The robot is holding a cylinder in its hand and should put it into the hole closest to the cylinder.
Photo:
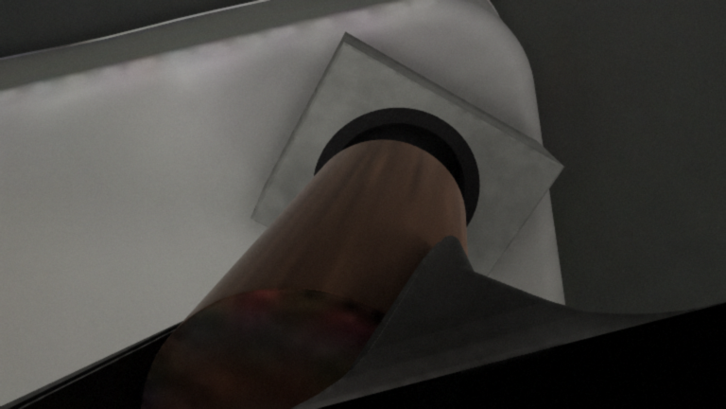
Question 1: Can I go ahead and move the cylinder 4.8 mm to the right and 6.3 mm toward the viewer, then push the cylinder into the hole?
No. That move goes the wrong way. Swing the cylinder's rear end 8° to the right and 6° away from the viewer, pivoting on its leading end. Shift the cylinder 4.8 mm to the right and 6.3 mm away from the viewer. Then slide it straight in.
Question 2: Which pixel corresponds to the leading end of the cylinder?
(384, 218)
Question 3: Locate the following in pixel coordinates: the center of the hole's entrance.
(396, 190)
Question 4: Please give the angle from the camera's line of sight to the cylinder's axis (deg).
19°
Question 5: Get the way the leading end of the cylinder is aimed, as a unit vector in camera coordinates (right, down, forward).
[0.14, -0.28, 0.95]
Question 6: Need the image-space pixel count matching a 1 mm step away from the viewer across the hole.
2.8
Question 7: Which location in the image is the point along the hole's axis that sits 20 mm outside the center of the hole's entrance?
(400, 212)
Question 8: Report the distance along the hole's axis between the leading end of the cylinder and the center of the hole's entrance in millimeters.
38.1 mm
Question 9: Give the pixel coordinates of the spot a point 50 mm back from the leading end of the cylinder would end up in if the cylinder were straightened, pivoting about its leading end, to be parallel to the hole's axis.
(395, 314)
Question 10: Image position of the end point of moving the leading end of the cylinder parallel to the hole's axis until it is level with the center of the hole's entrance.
(379, 174)
